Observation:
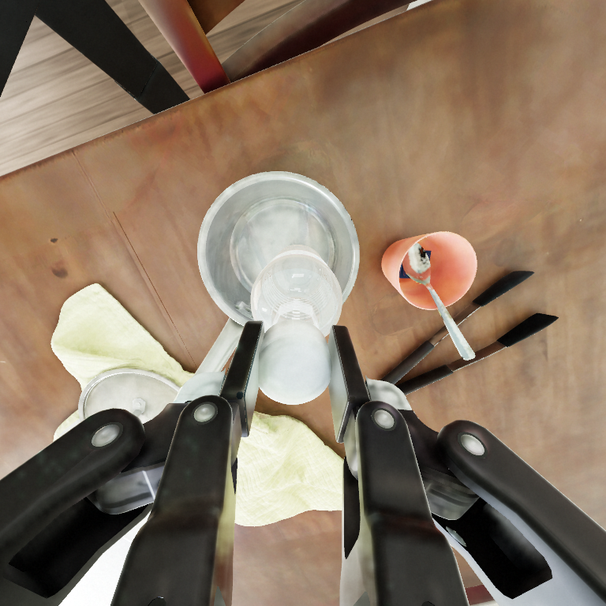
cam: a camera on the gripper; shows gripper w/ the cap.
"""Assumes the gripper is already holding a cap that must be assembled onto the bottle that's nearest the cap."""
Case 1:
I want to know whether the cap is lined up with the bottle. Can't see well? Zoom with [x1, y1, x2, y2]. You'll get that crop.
[240, 260, 370, 390]
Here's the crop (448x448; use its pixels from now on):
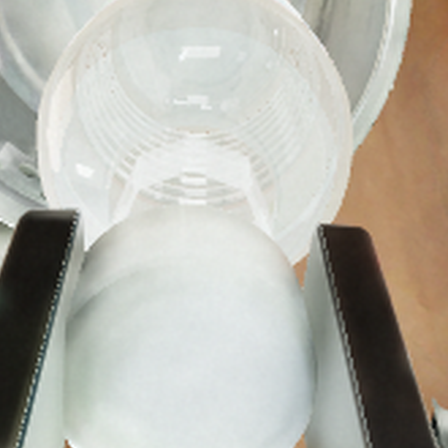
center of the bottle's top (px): (190,240)
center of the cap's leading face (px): (184,315)
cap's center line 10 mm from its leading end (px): (184,356)
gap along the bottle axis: 19.9 mm
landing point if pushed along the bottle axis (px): (188,249)
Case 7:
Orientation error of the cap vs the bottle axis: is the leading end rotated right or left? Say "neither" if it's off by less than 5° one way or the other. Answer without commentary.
neither
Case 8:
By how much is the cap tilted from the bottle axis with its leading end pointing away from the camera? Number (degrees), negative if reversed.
+1.1
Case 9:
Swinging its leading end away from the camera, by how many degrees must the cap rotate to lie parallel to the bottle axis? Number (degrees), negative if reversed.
-1.1
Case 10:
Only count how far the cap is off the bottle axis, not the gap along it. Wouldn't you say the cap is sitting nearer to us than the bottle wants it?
No
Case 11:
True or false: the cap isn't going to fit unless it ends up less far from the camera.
True
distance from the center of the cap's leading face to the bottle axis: 1.6 mm
